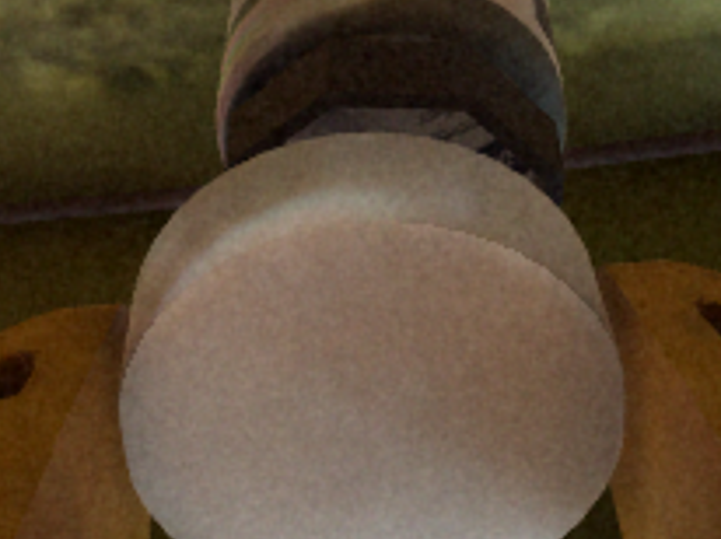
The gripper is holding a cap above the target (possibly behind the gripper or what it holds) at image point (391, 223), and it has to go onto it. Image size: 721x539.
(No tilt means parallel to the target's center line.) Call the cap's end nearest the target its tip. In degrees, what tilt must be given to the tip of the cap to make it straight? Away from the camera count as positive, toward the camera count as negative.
-8°

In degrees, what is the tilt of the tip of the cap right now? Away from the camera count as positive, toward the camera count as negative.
+8°

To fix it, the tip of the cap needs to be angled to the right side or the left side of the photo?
It needs to be angled to the right side.

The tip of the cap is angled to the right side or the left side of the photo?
It is angled to the left side.

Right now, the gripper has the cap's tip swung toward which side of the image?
Left

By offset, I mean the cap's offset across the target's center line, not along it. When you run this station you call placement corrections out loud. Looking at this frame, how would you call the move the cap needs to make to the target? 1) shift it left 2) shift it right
2

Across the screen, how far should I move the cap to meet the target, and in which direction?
2.0 mm to the right

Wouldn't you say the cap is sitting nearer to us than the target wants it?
Yes

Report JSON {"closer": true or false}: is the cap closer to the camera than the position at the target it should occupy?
{"closer": true}

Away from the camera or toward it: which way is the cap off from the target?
toward
